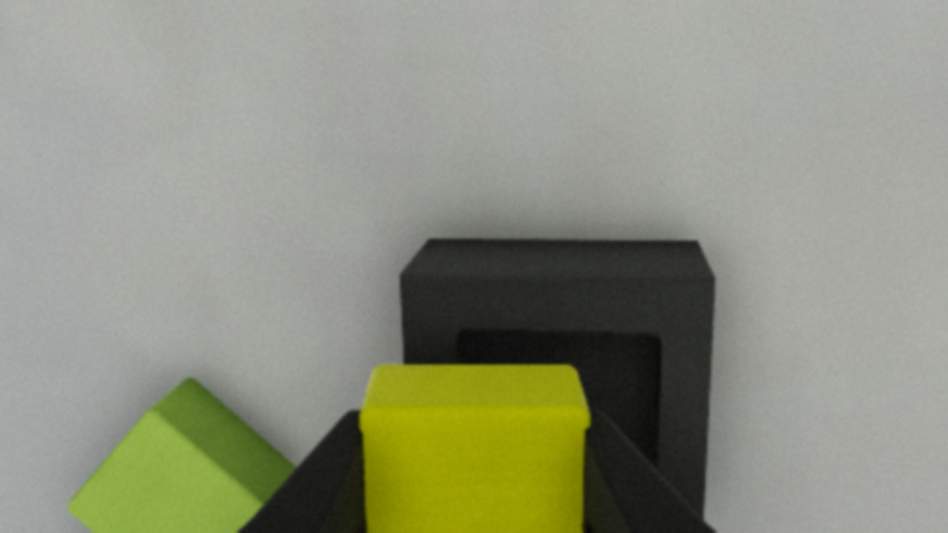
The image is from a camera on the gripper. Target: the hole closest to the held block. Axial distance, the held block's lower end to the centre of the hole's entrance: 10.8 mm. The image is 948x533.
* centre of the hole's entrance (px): (557, 426)
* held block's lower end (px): (474, 455)
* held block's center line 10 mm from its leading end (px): (474, 492)
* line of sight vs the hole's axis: 25.5°
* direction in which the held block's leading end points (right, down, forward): [0.00, -0.27, 0.96]
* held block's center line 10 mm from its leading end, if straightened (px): (463, 491)
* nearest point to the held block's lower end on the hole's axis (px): (553, 459)
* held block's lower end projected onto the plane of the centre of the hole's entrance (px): (483, 422)

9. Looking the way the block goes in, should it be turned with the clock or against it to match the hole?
Against it

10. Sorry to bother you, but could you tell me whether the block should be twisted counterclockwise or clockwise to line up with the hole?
Counterclockwise

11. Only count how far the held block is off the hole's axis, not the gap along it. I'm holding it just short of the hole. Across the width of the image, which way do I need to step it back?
To the right.

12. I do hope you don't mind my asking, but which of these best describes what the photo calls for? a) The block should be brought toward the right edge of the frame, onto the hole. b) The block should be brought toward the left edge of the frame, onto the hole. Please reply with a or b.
a

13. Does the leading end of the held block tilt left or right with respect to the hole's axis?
left

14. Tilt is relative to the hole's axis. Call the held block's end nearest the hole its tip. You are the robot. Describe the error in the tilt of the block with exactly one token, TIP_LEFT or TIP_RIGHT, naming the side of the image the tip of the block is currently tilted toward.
TIP_LEFT

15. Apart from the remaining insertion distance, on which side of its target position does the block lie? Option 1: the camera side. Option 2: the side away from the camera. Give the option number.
2

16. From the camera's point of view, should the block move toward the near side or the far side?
Toward the near side.
